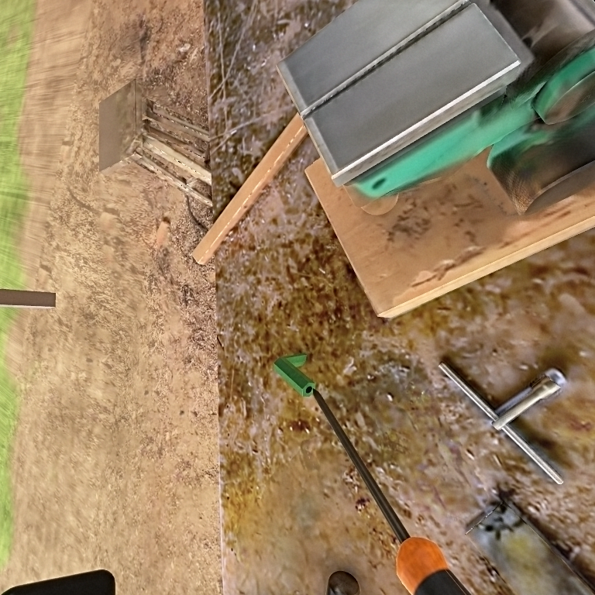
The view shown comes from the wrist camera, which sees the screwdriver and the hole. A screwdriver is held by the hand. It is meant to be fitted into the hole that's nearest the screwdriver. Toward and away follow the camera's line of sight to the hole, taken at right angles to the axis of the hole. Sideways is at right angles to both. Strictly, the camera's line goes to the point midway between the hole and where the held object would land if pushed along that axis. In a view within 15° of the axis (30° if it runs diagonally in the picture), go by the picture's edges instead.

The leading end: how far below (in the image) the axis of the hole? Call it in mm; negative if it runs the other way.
-3
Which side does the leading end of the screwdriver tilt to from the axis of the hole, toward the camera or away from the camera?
Away
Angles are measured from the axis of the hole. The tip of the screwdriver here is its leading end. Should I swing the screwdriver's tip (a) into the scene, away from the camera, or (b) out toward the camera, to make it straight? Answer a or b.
b
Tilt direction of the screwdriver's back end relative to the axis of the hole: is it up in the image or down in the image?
Down
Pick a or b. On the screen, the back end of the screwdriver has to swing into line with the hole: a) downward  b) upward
b
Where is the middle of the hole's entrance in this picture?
(308, 389)
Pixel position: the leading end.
(313, 388)
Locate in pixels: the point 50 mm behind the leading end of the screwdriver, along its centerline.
(339, 432)
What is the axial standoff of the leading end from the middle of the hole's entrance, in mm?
4 mm
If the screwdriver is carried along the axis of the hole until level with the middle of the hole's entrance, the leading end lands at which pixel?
(310, 386)
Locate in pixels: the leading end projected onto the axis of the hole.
(311, 392)
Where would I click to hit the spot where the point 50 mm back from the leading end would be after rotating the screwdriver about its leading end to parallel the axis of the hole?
(356, 426)
